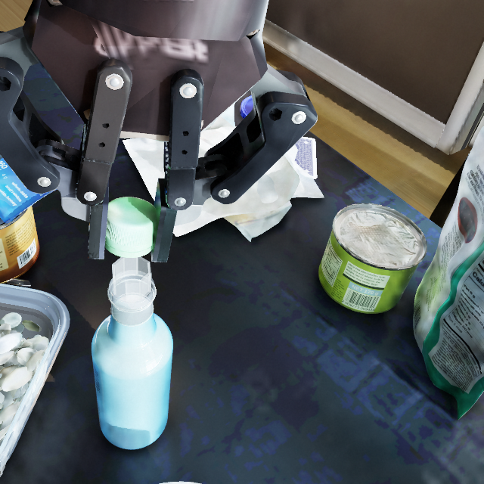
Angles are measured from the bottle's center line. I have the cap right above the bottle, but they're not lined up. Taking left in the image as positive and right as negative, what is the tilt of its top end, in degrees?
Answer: -5°
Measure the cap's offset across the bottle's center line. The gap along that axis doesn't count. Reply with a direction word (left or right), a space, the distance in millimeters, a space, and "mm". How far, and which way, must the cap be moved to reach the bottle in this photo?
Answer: right 1.3 mm
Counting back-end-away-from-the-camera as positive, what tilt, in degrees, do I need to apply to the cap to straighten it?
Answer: -6 degrees
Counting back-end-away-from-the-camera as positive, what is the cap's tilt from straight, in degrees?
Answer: 6 degrees
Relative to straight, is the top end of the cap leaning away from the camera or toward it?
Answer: It leans 6 degrees away from the camera.
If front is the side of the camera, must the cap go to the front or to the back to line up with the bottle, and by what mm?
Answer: To the front, 1.6 mm.
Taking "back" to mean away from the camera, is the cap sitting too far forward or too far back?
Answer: too far back
